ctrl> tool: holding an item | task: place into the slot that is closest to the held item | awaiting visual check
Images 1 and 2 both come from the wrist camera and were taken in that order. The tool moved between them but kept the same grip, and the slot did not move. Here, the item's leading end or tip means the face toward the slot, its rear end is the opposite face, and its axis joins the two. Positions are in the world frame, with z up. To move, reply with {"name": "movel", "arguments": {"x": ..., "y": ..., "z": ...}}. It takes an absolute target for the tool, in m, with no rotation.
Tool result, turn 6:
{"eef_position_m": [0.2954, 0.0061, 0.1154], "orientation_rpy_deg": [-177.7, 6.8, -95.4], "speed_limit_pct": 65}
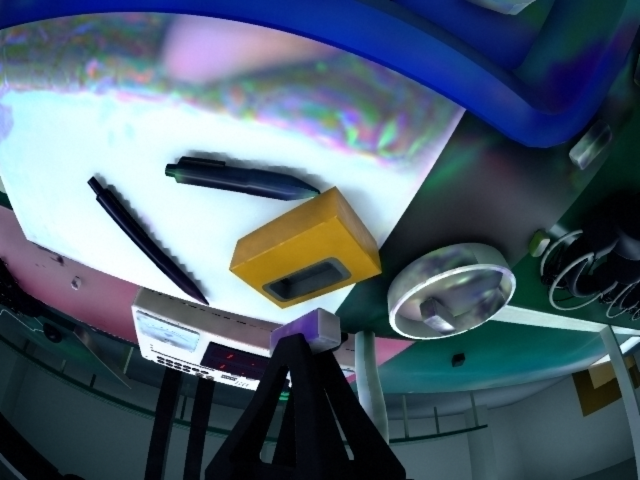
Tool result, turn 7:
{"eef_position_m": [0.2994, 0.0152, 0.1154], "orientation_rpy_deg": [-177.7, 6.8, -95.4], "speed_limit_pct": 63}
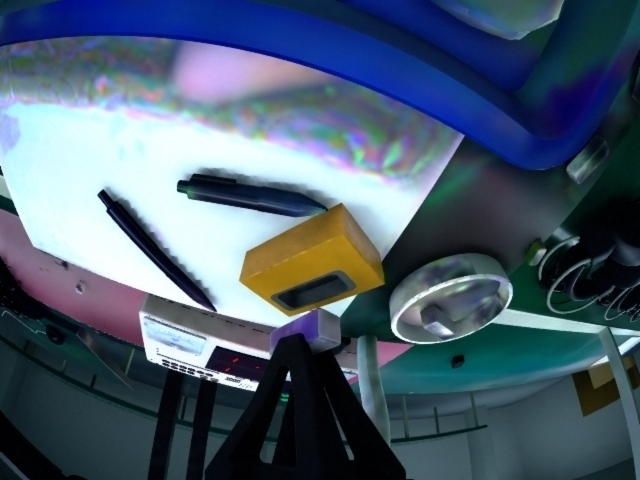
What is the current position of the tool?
[0.2994, 0.0152, 0.1154]
